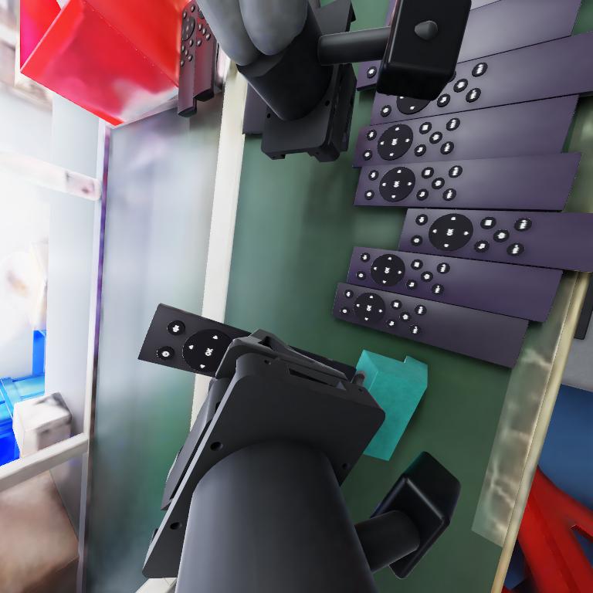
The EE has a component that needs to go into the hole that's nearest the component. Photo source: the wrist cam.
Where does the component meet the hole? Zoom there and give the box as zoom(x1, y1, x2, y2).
zoom(160, 220, 410, 470)
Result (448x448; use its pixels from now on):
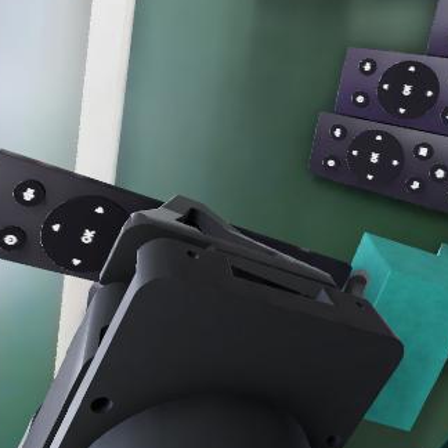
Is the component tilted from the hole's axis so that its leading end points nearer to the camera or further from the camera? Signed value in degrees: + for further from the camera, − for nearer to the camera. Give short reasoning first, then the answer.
If it were straight, the component would be seen about 69° from end-on
It's seen about 52° from end-on
Its rear end leans 69 - 52 = 17° nearer to the camera, so its leading end points further from the camera
Answer: 17
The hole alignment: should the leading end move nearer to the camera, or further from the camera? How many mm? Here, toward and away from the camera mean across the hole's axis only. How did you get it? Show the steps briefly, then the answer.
Leading end at [327, 293], hole at [345, 310]
Gap along the axis ≈ 9.3 mm
Pushed straight in, it lands at [343, 298]
Its miss has a component of 3.5 px further from the camera
Scale that way ≈ 0.81 px/mm
Offset = 3.5 / 0.81 = 4.3 mm
Answer: 4.3 mm nearer
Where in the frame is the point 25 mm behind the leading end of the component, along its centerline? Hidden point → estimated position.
[288, 282]
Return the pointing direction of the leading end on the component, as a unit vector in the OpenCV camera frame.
[0.86, 0.37, 0.35]
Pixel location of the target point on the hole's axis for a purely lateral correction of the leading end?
[328, 305]
